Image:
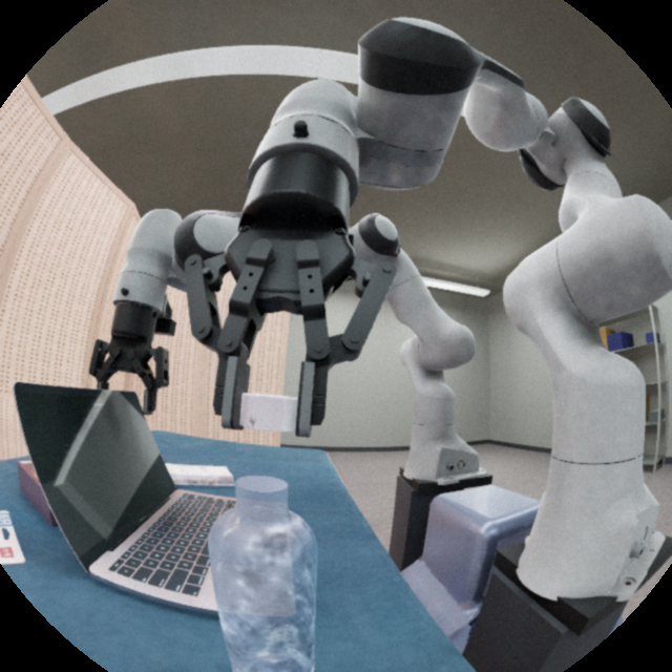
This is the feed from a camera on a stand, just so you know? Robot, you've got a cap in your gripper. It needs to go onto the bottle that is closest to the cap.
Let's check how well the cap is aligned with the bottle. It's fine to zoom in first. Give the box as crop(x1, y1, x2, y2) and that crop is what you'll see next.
crop(200, 360, 350, 510)
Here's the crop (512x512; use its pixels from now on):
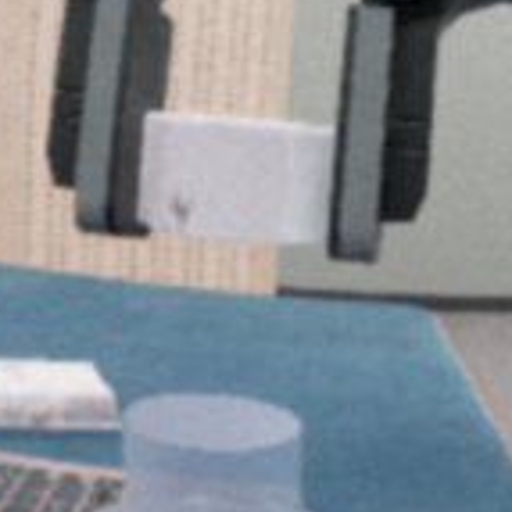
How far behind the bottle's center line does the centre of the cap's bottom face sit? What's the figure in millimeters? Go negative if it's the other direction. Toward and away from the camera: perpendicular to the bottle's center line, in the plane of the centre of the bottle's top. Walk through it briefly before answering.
Lower end at (238, 227), bottle at (212, 419)
Gap along the axis ≈ 27.3 mm
Pushed straight on, it lands at (232, 391)
Its miss has a component of 29.7 px away from the viewer
Scale that way ≈ 1.93 px/mm
Offset = 29.7 / 1.93 = 15.4 mm
Final answer: 15.4
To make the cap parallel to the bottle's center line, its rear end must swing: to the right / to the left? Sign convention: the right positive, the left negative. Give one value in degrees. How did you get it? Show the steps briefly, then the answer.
Lower end at (238, 227)
10 mm back along its center line: (242, 165)
If it were straight, that would be at (242, 165)
The difference has a component of 0.5 px to the right
At about 6.3 px/mm, that's 0.5 / 6.3 = 0.1 mm
Its rear end leans asin(0.1 / 10) = 1° that way, so its lower end points to the left
Final answer: -1
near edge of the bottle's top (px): (211, 450)
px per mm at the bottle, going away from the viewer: 2.1
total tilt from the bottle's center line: 1°
